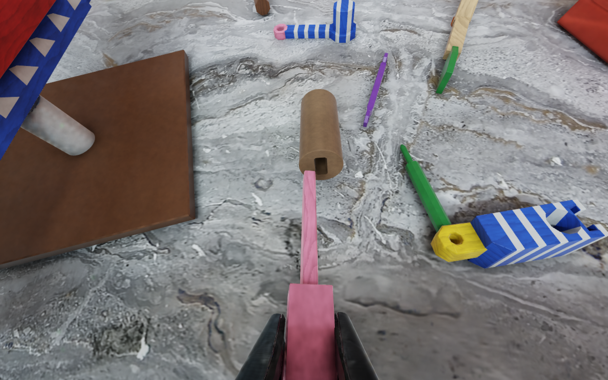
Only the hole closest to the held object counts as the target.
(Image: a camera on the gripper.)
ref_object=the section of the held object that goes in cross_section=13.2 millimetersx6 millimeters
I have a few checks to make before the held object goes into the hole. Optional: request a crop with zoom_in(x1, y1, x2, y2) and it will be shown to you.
zoom_in(250, 140, 400, 290)
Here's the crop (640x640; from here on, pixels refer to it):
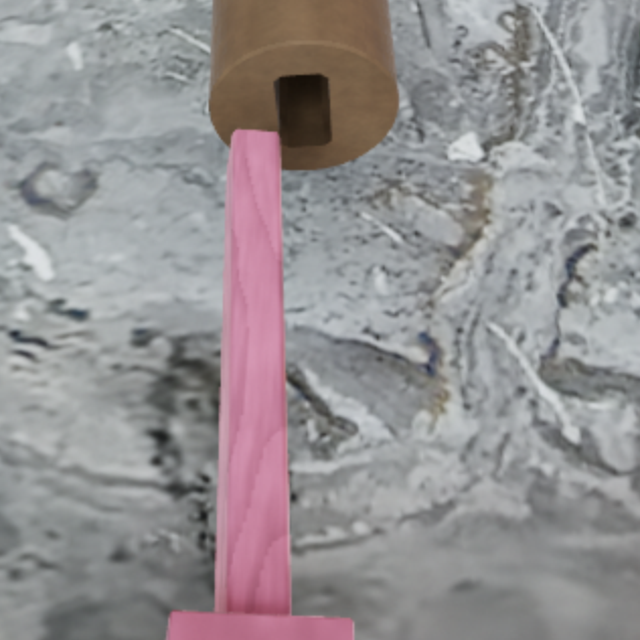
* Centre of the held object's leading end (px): (252, 150)
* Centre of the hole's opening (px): (303, 112)
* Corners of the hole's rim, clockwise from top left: (273, 76), (328, 73), (332, 144), (280, 148)
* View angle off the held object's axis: 50.1 degrees
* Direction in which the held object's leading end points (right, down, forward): [0.02, -0.80, 0.59]
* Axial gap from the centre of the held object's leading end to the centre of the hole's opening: 8.6 mm
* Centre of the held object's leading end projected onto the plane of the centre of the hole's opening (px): (252, 101)

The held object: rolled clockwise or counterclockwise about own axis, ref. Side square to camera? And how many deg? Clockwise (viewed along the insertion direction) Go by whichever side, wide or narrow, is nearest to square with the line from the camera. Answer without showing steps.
Clockwise, 6.2 degrees

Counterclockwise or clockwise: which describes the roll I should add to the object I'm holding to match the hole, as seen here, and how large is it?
Counterclockwise, 11.6°.

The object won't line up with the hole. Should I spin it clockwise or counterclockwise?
Spin it 11.6° counterclockwise.

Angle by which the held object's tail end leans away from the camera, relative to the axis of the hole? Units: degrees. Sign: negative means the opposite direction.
0.0

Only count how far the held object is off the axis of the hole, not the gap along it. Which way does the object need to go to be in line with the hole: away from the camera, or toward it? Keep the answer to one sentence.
It needs to go away from the camera.

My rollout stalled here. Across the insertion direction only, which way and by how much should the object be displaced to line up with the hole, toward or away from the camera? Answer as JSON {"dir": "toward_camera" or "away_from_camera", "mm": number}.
{"dir": "away_from_camera", "mm": 2.4}

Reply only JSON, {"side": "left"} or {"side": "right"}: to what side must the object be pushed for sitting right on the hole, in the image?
{"side": "right"}

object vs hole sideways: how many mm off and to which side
6.8 mm, left
